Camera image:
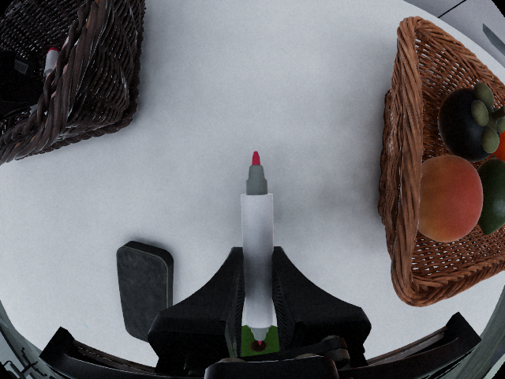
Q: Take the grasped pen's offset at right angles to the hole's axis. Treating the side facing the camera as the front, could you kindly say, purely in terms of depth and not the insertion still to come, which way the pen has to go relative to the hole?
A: Toward the back

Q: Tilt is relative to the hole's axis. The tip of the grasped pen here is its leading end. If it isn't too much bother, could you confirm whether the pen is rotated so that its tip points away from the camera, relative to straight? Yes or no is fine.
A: No

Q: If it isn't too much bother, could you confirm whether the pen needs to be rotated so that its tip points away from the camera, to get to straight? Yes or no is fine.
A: Yes

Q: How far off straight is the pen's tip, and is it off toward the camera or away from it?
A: 3°, toward the camera
